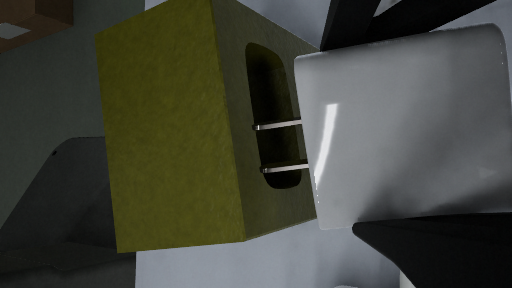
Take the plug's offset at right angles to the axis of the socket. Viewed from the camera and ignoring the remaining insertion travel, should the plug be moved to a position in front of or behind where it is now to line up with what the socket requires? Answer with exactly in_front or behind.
behind

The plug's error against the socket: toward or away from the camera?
Toward

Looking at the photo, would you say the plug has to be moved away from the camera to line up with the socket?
Yes

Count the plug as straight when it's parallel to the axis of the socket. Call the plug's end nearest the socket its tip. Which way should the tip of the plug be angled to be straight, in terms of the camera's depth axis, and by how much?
Away from the camera, 16°

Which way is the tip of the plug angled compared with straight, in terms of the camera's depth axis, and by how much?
Toward the camera, 16°

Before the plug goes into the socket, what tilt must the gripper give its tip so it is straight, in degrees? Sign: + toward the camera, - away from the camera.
-16°

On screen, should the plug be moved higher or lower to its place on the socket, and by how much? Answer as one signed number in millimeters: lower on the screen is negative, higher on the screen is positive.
+8.7 mm

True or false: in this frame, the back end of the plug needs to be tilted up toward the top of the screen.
True

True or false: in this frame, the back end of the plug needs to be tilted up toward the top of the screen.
True
